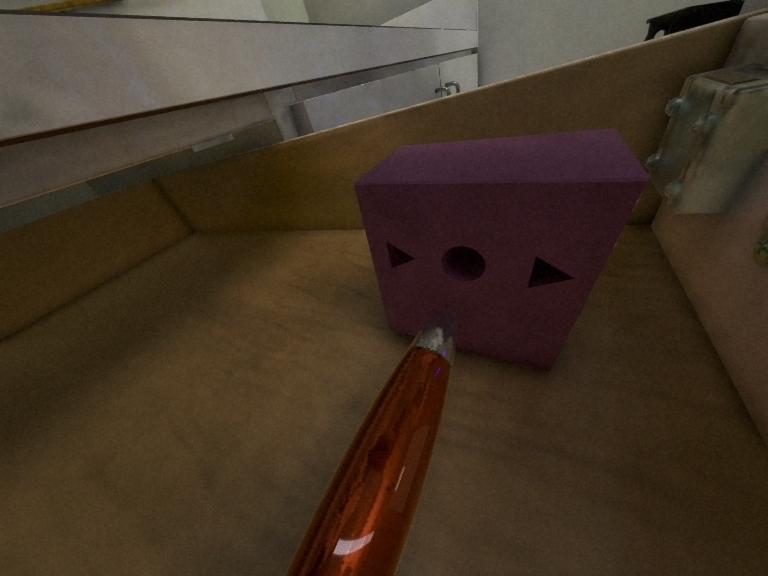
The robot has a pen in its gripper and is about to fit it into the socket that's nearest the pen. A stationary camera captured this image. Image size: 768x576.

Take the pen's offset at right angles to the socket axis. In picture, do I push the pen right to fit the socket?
No
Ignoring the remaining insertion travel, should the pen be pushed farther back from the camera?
Yes.
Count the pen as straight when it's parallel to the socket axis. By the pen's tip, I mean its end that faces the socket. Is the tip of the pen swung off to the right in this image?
Yes.
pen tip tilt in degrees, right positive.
2.3
